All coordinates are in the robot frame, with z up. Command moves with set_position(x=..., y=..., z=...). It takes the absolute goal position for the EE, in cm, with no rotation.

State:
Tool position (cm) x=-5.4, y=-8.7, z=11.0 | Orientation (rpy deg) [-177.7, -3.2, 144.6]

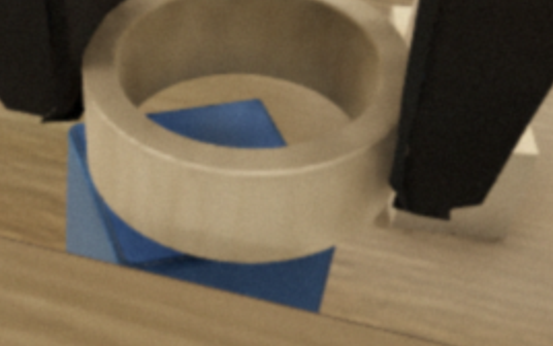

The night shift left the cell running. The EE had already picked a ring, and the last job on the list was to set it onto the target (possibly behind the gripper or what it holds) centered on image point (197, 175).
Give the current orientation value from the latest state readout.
[-177.7, -3.2, 144.6]

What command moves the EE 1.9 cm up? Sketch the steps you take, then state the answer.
Now at x=-5.4, y=-8.7, z=11.0
Move by x=0.0, y=0.0, z=1.9
x: -5.4 + 0.0 = -5.4
y: -8.7 + 0.0 = -8.7
z: 11.0 + 1.9 = 12.9
=> set_position(x=-5.4, y=-8.7, z=12.9)
